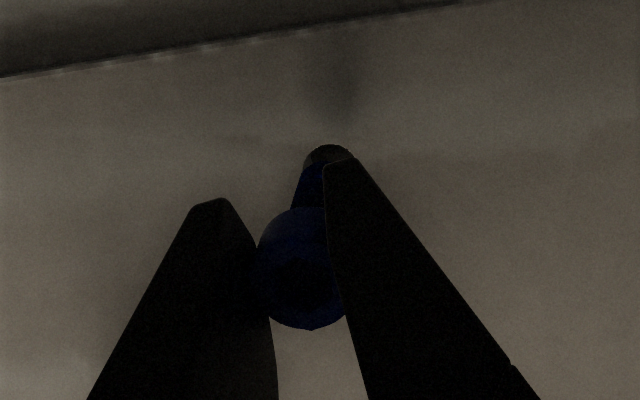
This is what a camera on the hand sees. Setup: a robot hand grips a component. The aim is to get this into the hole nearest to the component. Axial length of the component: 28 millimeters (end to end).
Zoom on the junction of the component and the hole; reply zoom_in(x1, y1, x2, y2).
zoom_in(230, 130, 420, 320)
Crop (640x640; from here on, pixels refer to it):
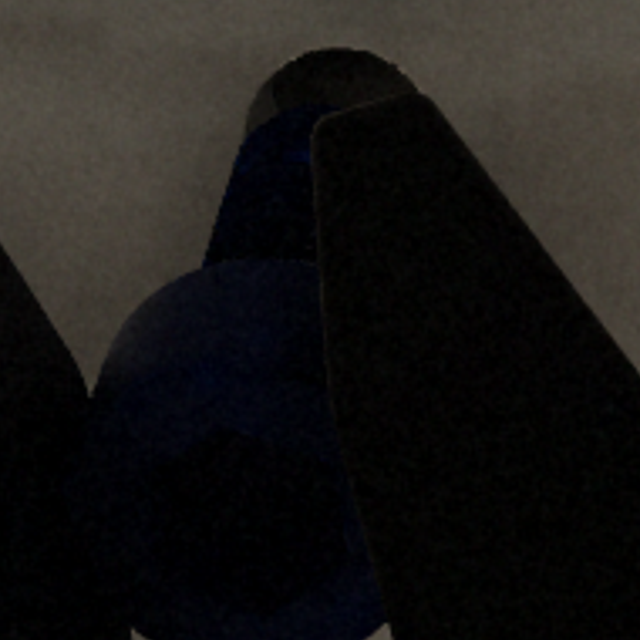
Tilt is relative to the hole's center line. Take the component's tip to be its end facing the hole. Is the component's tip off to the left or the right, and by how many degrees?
The right, 2°
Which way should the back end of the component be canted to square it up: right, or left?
It should be canted right.
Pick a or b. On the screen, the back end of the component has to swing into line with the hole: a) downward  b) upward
b
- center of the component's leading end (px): [322, 183]
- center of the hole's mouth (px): [339, 141]
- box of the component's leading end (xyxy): [232, 98, 414, 265]
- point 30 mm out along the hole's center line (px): [289, 330]
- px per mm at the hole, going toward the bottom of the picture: 20.3
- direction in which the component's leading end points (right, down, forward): [0.10, -0.43, 0.90]
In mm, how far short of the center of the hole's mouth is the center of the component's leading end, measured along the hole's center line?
Can't tell exactly when looking along the axis: probably 4 to 17 mm. A look from the side would help.
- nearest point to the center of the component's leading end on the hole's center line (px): [327, 187]
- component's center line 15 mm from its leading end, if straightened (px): [296, 278]
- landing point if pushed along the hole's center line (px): [335, 137]
